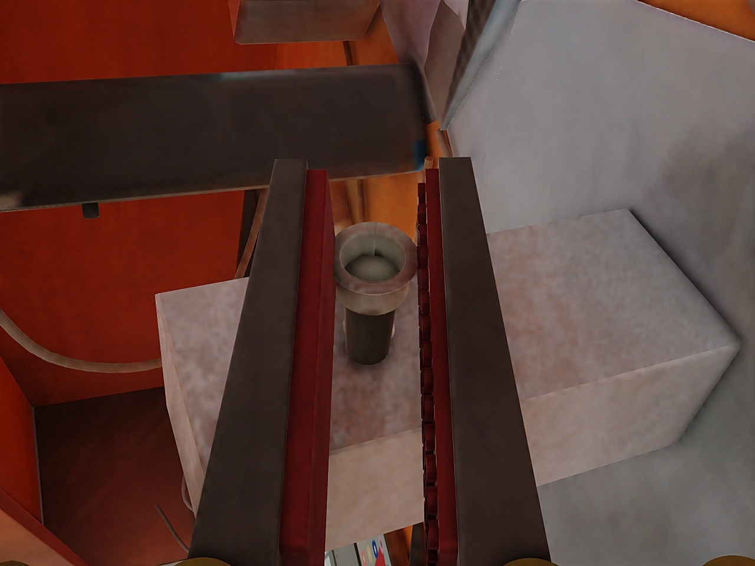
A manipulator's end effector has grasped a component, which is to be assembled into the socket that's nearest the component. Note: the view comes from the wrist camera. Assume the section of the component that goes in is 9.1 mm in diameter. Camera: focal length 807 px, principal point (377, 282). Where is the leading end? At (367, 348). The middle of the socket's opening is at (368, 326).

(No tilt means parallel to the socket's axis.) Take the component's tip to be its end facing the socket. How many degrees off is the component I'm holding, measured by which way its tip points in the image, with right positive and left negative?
3.6°
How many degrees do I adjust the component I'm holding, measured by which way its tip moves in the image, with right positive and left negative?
-3.6°
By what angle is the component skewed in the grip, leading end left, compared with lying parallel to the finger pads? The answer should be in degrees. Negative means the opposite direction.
4.1
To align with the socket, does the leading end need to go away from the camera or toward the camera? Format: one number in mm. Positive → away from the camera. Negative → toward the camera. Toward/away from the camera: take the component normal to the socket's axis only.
6.8
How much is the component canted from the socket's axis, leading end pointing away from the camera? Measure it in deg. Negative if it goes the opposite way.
7.3
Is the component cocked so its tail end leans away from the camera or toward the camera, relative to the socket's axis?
toward
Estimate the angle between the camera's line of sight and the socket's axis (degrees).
41.8°
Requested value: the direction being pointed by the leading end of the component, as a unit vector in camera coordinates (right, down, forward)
[-0.04, 0.61, 0.79]
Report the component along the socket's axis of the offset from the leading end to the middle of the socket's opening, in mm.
1.6 mm
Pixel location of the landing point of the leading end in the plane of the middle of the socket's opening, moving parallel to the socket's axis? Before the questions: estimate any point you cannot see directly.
(366, 353)
